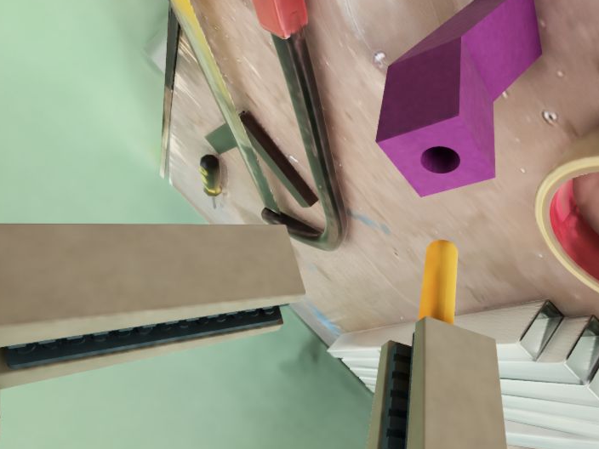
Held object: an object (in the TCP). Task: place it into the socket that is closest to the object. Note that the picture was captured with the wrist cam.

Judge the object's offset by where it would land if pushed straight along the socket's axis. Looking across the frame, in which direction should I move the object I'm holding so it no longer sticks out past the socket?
To the left.

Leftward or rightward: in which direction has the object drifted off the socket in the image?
Rightward

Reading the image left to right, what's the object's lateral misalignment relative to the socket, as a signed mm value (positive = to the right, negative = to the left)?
+2.0 mm

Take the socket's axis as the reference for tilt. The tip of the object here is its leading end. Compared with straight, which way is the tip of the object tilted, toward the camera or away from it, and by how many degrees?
Away from the camera, 6°

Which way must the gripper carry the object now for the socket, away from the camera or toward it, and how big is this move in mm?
Toward the camera, 3.0 mm.

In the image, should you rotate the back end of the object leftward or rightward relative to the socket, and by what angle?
Rightward, 2°
